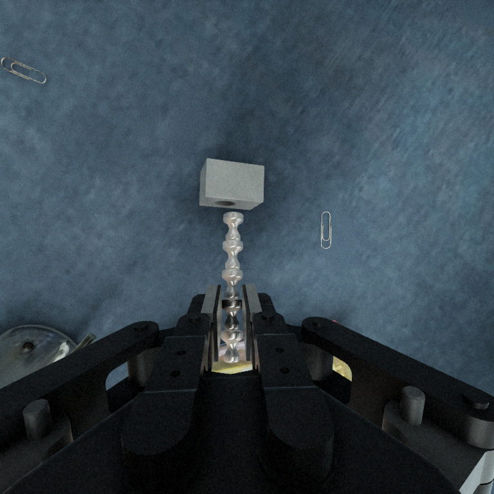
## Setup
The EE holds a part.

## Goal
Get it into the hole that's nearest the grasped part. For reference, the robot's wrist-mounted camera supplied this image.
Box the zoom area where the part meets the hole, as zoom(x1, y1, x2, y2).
zoom(170, 180, 270, 280)
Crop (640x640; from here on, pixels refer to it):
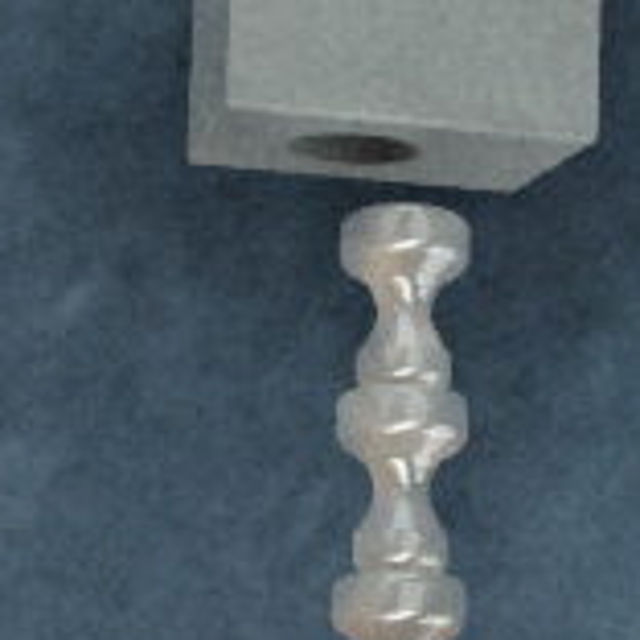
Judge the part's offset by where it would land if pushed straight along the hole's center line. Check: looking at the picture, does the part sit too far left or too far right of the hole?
Too far right
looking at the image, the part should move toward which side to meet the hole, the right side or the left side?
the left side
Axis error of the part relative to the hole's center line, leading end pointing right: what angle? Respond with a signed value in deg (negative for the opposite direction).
-1
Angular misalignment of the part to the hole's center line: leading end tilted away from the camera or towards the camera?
away
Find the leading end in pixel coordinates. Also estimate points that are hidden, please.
(405, 220)
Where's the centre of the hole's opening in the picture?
(354, 149)
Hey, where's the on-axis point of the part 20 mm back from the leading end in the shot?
(402, 440)
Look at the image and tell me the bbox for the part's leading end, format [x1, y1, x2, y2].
[340, 199, 469, 240]
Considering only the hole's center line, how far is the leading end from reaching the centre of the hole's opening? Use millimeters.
6 mm
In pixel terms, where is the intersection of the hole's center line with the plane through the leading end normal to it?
(351, 220)
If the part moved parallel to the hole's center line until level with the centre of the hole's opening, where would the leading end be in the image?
(407, 149)
